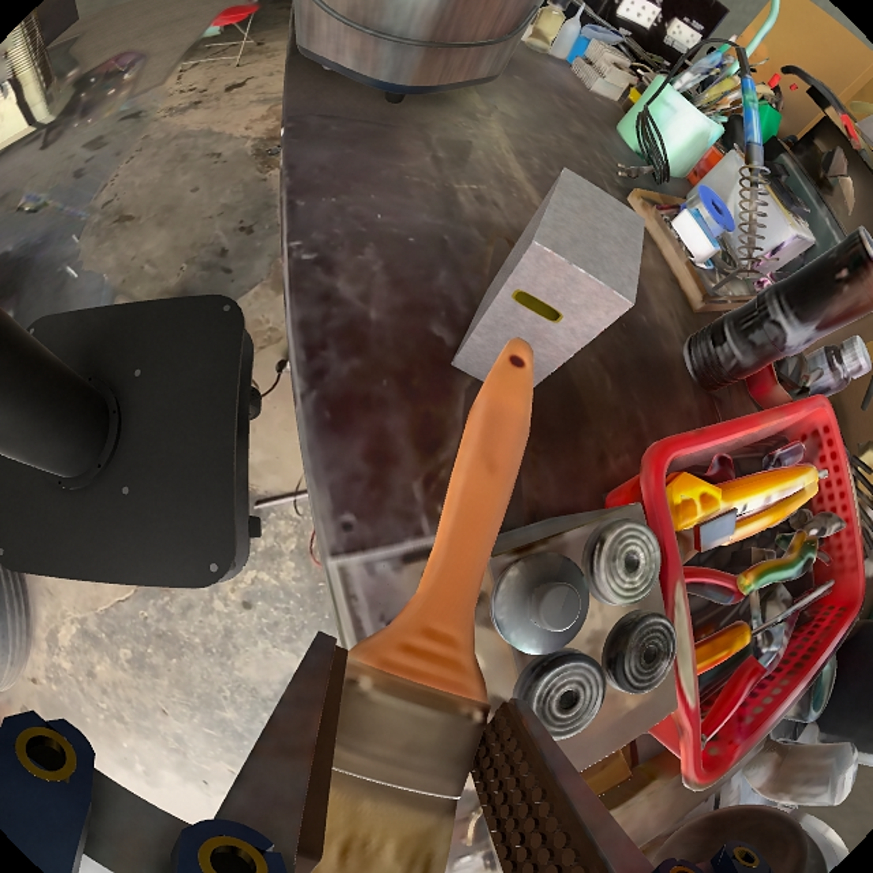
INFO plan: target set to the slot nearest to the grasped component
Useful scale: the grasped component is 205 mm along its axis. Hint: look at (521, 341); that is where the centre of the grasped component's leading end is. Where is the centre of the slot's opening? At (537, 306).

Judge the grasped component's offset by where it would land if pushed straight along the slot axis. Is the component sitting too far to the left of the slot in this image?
Yes
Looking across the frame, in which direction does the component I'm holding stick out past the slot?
To the left.
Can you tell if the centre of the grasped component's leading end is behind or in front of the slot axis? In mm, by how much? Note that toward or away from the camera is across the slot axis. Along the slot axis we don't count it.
2.8 mm behind
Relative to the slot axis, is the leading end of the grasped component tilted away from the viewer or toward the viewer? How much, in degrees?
15.9 degrees away
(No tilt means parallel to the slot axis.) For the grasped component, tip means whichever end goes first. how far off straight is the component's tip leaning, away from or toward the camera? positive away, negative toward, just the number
+15.9°
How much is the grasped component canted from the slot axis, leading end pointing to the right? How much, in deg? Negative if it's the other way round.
-4.0
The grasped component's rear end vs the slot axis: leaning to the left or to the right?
right
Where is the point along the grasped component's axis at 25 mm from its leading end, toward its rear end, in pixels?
(510, 382)
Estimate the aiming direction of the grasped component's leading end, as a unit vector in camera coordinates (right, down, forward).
[0.30, -0.75, 0.58]
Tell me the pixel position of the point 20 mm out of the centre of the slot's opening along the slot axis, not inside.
(524, 341)
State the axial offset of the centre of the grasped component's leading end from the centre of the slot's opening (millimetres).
18.9
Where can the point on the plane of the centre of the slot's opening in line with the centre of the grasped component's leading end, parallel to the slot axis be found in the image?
(533, 309)
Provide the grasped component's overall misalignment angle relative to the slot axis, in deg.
16.4
